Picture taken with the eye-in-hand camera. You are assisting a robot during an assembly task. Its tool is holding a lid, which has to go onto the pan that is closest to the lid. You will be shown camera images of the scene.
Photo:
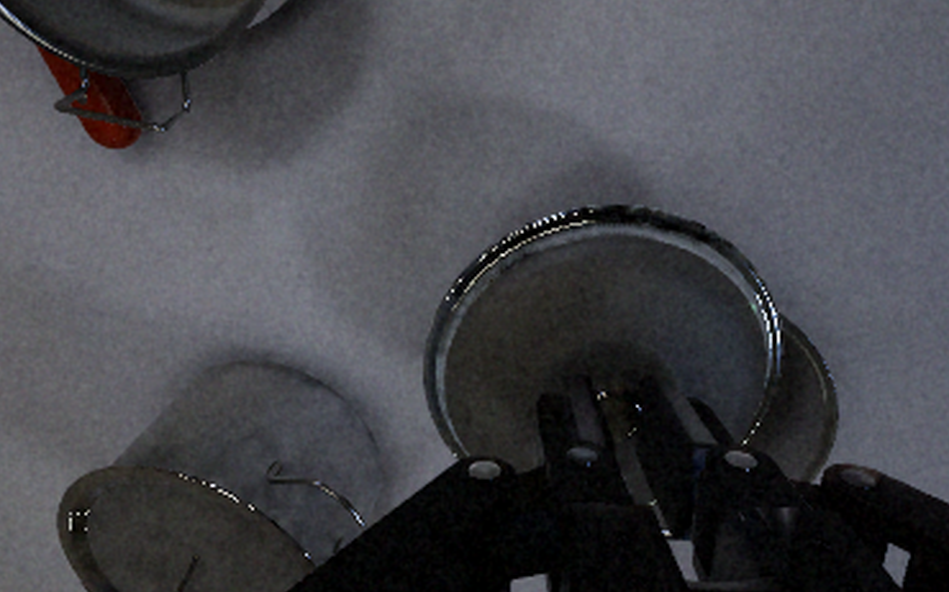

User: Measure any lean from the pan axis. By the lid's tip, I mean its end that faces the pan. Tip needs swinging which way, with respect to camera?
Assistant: Toward the camera.
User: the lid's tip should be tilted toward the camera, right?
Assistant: yes
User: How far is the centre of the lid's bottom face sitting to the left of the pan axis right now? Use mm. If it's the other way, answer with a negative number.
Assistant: 15.3
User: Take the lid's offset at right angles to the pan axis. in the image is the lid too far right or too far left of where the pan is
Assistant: too far left
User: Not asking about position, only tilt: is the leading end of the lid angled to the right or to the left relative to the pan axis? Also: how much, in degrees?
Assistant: 11.9° left
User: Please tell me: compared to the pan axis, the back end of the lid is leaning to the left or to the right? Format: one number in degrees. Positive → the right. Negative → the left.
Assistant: 11.9
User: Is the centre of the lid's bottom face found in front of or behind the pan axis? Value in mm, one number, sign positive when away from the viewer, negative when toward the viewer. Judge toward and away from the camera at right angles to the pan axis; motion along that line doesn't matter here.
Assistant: -25.8
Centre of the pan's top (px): [654, 423]
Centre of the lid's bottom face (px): [599, 375]
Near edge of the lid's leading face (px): [598, 204]
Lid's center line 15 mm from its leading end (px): [609, 406]
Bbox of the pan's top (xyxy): [491, 276, 836, 540]
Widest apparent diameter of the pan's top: 346 px
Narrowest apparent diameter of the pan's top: 264 px
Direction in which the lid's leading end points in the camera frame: [0.02, -0.43, 0.90]
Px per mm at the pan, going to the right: 3.5
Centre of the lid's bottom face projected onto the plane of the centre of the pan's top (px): [602, 349]
